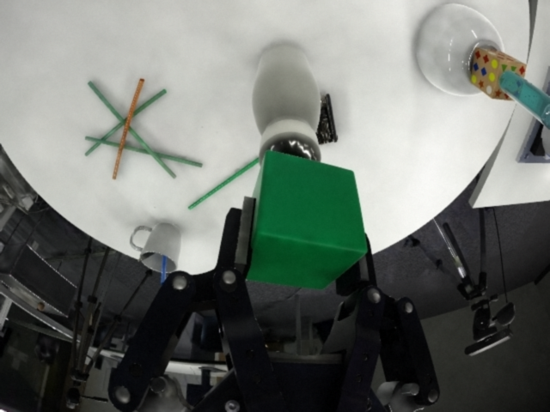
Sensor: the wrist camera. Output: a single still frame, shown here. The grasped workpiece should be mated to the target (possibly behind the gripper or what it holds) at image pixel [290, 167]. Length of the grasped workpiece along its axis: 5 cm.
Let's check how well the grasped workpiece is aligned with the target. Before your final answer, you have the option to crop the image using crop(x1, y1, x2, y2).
crop(180, 110, 410, 340)
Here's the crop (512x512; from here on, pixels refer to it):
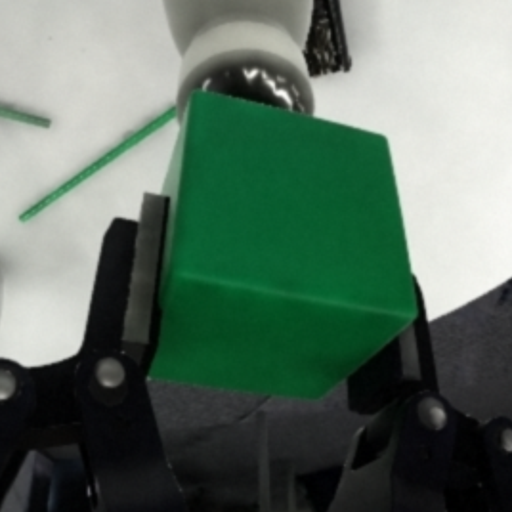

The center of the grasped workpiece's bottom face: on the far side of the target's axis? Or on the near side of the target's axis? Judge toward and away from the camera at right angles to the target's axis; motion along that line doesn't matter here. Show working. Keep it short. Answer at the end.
Leading end at (262, 176), target at (246, 127)
Gap along the axis ≈ 25.1 mm
Pushed straight on, it lands at (257, 119)
Its miss has a component of 7.9 px to the near side
Scale that way ≈ 2.7 px/mm
Offset = 7.9 / 2.7 = 2.9 mm
Answer: near side

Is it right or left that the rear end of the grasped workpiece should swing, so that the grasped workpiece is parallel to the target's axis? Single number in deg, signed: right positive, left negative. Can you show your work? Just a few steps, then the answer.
Leading end at (262, 176)
50 mm back along its center line: (261, 353)
If it were straight, that would be at (274, 341)
The difference has a component of 13.8 px left
At about 4.79 px/mm, that's 13.8 / 4.79 = 2.9 mm
Its rear end leans asin(2.9 / 50) = 3° that way, so its leading end points right
Answer: 3

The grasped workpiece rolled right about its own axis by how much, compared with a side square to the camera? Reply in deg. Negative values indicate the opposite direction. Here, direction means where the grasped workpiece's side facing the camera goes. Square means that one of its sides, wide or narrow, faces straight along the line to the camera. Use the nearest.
18

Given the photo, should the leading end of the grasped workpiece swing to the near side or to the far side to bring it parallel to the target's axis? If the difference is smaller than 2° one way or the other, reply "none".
far side
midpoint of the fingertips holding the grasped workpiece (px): (262, 229)
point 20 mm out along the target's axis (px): (249, 172)
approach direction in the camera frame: [0.01, -0.72, 0.70]
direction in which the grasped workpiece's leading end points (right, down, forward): [0.05, -0.79, 0.61]
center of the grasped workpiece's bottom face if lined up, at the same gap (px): (250, 185)
